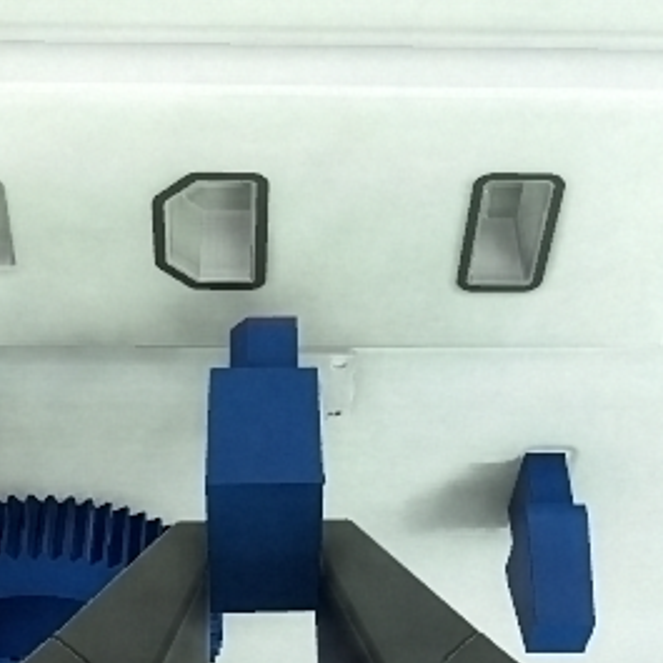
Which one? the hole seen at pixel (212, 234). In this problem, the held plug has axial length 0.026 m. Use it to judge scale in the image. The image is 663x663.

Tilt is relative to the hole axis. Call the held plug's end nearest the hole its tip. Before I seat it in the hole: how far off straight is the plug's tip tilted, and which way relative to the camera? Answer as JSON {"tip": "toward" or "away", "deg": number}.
{"tip": "away", "deg": 10}
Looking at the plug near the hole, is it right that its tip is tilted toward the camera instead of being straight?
No
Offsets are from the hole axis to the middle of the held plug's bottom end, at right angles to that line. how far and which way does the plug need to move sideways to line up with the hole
6.5 mm left
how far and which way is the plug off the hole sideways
6.5 mm right
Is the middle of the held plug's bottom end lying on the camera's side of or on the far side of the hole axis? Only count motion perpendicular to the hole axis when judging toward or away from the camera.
far side
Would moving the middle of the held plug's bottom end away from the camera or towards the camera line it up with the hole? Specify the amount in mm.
towards, 9.4 mm
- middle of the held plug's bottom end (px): [263, 366]
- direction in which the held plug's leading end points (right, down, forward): [-0.03, -0.52, 0.85]
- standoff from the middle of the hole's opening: 12.7 mm
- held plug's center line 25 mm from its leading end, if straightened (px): [263, 563]
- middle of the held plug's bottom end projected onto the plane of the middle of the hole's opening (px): [263, 282]
